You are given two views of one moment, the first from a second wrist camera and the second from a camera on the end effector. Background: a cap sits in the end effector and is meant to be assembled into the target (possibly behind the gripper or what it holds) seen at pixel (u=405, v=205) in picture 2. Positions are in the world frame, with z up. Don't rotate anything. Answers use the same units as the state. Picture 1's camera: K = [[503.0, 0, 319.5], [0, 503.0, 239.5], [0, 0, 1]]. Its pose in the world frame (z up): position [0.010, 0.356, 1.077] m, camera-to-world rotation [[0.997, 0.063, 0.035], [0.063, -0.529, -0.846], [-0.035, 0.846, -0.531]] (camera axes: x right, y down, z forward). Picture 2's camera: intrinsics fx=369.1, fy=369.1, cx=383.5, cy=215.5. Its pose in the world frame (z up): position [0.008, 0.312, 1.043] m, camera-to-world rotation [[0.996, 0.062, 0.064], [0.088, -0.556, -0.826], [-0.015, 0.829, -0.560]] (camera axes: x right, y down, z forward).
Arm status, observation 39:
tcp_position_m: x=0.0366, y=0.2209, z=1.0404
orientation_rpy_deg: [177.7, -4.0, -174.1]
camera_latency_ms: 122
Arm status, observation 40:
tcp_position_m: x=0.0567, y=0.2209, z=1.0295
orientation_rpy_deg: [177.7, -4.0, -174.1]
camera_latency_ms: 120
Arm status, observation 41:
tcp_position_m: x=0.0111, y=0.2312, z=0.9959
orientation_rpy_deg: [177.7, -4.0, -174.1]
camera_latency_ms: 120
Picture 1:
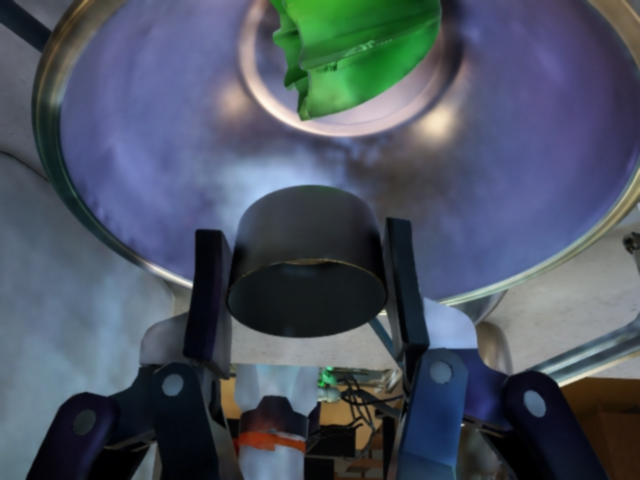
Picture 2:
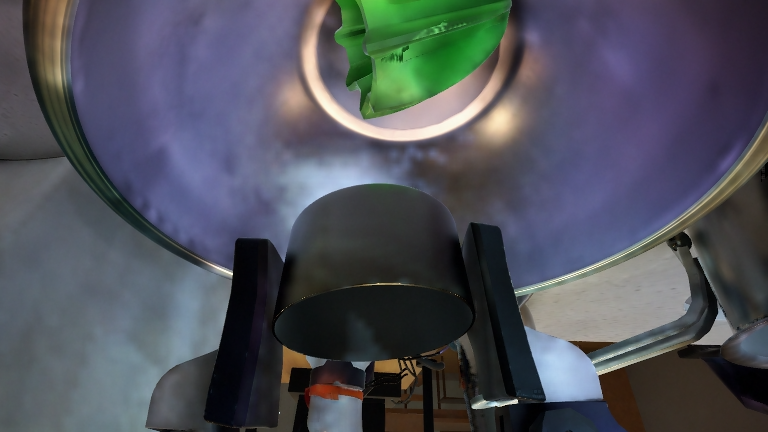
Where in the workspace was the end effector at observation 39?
x=0.0366, y=0.2209, z=1.0404
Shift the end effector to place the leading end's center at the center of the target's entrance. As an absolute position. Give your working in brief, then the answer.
Now at x=0.0111, y=0.2312, z=0.9959
Move by x=0.0109, y=-0.0165, z=-0.0218
x: 0.0111 + 0.0109 = 0.0220
y: 0.2312 - 0.0165 = 0.2147
z: 0.9959 - 0.0218 = 0.9741
Answer: x=0.0220, y=0.2147, z=0.9741
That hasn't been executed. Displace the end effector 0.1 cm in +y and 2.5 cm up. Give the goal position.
x=0.0111, y=0.2322, z=1.0209
